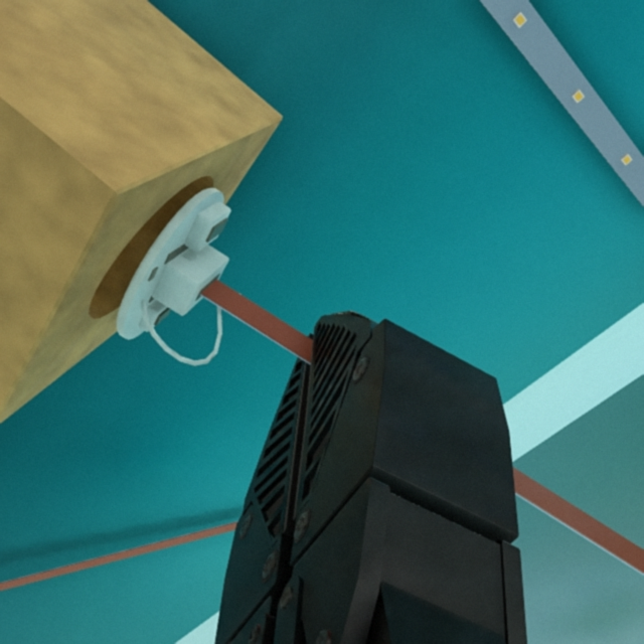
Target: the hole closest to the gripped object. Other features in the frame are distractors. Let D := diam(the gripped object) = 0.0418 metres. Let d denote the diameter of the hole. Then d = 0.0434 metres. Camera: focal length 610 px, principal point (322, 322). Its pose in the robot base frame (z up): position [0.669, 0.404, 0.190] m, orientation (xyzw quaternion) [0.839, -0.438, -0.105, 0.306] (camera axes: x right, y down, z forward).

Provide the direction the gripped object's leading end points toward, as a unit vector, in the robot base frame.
[-0.13, 0.92, -0.38]
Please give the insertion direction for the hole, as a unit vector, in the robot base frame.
[0.00, 0.92, -0.40]
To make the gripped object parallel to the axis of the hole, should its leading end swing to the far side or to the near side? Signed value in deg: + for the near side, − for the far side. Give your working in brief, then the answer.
If it were straight, the gripped object would be seen about 80° from end-on
It's seen about 77° from end-on
Its tail end leans 80 - 77 = 3° to the near side, so its leading end points to the far side
Answer: 3
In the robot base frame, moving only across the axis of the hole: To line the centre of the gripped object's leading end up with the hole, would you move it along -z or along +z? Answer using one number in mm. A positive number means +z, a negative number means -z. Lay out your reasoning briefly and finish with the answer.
Move toward the bottom of the picture ≈ -0.3 mm, along [-0.86, 0.21, 0.47]
Move to the far side ≈ -2.3 mm, along [-0.52, -0.34, -0.78]
z: -0.3 × 0.47 + -2.3 × -0.78 = 1.7 mm
Answer: 1.7
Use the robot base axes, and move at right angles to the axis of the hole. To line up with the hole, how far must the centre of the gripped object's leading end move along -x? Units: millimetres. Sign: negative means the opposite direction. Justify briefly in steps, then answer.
Move toward the bottom of the picture ≈ -0.3 mm, along [-0.86, 0.21, 0.47]
Move to the far side ≈ -2.3 mm, along [-0.52, -0.34, -0.78]
x: -0.3 × -0.86 + -2.3 × -0.52 = 1.5 mm
Answer: -1.5
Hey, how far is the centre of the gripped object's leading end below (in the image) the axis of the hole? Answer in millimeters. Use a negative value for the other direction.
0.3
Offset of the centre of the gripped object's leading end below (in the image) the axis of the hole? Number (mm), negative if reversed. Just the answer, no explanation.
0.3
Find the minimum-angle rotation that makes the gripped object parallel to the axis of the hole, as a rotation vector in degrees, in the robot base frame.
[-1, -3, -7]
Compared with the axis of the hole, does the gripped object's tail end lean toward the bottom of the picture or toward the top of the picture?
up
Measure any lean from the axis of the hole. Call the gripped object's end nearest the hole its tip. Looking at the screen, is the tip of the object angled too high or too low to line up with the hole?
Too low
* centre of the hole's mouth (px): (154, 248)
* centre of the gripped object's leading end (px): (168, 261)
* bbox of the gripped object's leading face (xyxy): [114, 186, 216, 334]
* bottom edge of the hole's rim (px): (93, 318)
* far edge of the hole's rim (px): (167, 259)
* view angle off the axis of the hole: 78 deg
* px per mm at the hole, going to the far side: 0.9
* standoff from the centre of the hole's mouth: 4.1 mm
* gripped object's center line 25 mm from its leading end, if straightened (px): (248, 327)
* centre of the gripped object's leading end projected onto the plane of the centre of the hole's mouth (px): (155, 250)
